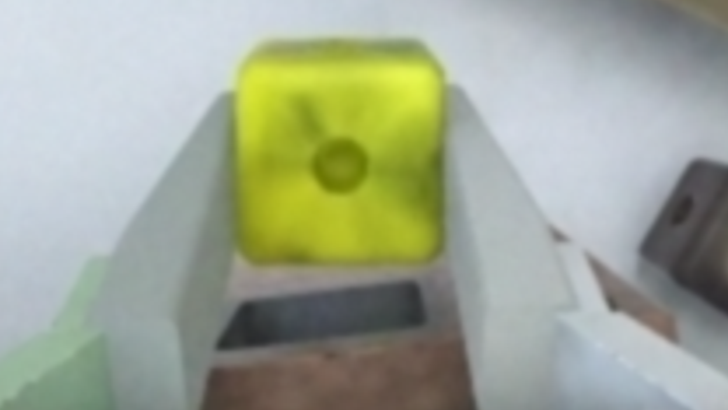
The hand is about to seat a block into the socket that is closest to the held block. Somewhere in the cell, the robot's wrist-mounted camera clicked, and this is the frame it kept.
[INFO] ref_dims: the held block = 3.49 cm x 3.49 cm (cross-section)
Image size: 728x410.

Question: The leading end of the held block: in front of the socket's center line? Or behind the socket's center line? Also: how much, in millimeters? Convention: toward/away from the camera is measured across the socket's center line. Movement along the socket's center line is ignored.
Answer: Can't tell exactly from this view: somewhere between 12.0 mm in front and 0.0 mm. I'd look again from closer, or from another side.
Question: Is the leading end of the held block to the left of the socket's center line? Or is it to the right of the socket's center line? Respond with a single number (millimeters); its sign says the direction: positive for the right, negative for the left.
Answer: +4.3
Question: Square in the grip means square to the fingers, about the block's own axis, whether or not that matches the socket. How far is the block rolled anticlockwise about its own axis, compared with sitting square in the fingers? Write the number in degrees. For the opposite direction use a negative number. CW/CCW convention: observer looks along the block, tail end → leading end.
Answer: +2
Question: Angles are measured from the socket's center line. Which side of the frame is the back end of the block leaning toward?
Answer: Right
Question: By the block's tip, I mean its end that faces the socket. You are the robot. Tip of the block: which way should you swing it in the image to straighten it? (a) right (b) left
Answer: a
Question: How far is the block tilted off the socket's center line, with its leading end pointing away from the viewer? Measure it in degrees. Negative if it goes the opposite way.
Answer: +11
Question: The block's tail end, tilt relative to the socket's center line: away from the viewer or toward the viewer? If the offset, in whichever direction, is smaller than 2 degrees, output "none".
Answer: Toward
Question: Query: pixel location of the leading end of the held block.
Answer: (340, 234)
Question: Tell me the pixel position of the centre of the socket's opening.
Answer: (325, 312)
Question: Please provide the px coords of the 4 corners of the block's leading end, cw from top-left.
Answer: (256, 206), (421, 205), (441, 269), (239, 271)
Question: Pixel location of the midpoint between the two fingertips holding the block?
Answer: (341, 131)
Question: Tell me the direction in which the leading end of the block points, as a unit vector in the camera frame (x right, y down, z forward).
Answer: [-0.01, 1.00, 0.08]
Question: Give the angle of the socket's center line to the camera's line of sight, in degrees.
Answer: 77 degrees
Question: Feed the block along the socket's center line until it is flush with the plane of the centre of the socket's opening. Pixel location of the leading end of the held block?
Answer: (349, 314)
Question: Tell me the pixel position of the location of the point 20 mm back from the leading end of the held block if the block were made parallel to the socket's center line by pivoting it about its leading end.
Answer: (327, 126)
